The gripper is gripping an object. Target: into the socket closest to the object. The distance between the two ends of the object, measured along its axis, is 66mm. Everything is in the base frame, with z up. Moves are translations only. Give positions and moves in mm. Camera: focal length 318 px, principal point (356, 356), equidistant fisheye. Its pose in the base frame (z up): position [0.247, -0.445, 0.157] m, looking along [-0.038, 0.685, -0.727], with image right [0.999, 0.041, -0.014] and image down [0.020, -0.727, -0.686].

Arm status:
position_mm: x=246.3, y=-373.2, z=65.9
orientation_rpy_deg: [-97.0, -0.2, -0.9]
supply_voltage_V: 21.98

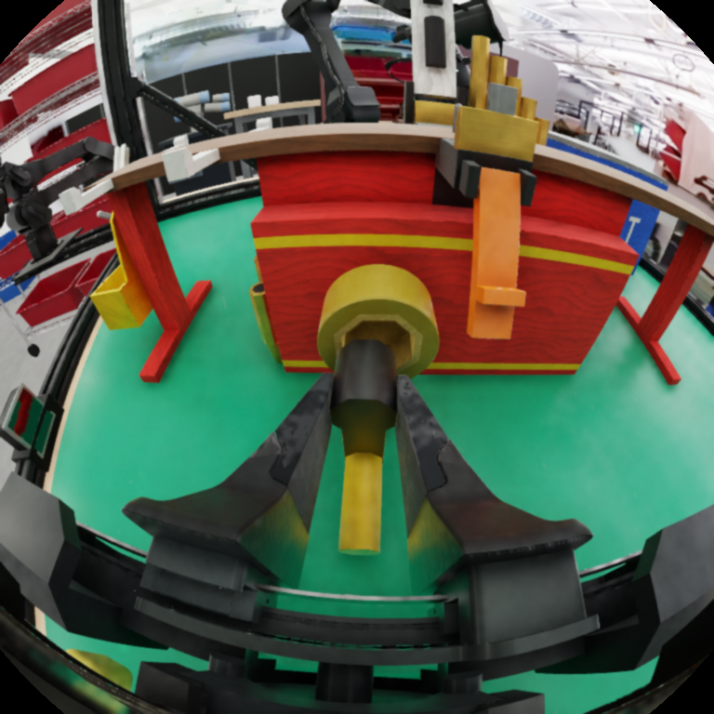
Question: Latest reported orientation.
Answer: [-97.0, -0.2, -0.9]

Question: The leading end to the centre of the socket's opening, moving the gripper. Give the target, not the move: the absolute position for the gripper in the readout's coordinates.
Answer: x=250.8, y=-370.5, z=69.8
